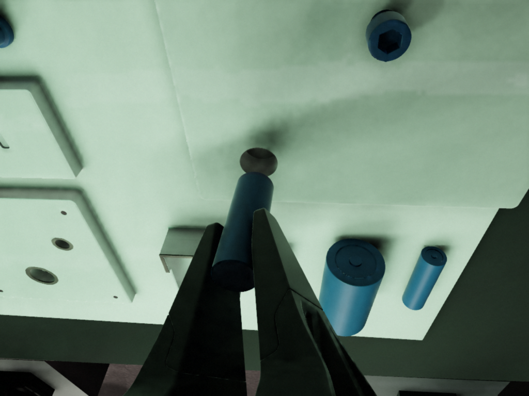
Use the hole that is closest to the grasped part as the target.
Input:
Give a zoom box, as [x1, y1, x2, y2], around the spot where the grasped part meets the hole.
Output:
[160, 120, 360, 320]
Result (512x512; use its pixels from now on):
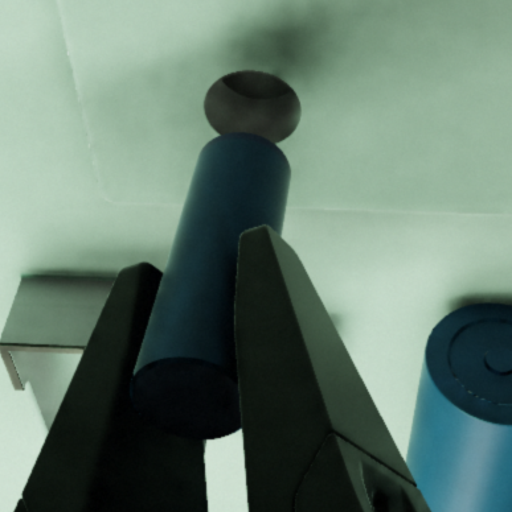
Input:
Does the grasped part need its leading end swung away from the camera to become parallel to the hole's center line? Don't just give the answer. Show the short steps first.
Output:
Leading end at [244, 169]
30 mm back along its center line: [215, 296]
If it were straight, that would be at [222, 311]
The difference has a component of 13.0 px toward the camera
At about 4.44 px/mm, that's 13.0 / 4.44 = 2.9 mm
Its back end leans asin(2.9 / 30) = 6° that way, so its leading end points away from the camera
Answer: No
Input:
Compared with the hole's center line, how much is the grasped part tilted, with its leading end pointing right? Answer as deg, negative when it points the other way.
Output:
+3
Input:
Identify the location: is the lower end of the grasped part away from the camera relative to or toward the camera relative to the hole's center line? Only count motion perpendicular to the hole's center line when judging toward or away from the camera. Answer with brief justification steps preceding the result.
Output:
Leading end at [244, 169], hole at [252, 110]
Gap along the axis ≈ 13.4 mm
Pushed straight in, it lands at [251, 118]
Its miss has a component of 8.2 px away from the camera
Scale that way ≈ 4.42 px/mm
Offset = 8.2 / 4.42 = 1.9 mm
Answer: Away
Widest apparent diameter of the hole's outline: 97 px
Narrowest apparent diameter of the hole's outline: 75 px
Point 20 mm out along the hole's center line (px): [240, 189]
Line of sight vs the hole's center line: 39°
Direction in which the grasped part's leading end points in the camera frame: [0.12, -0.62, 0.78]
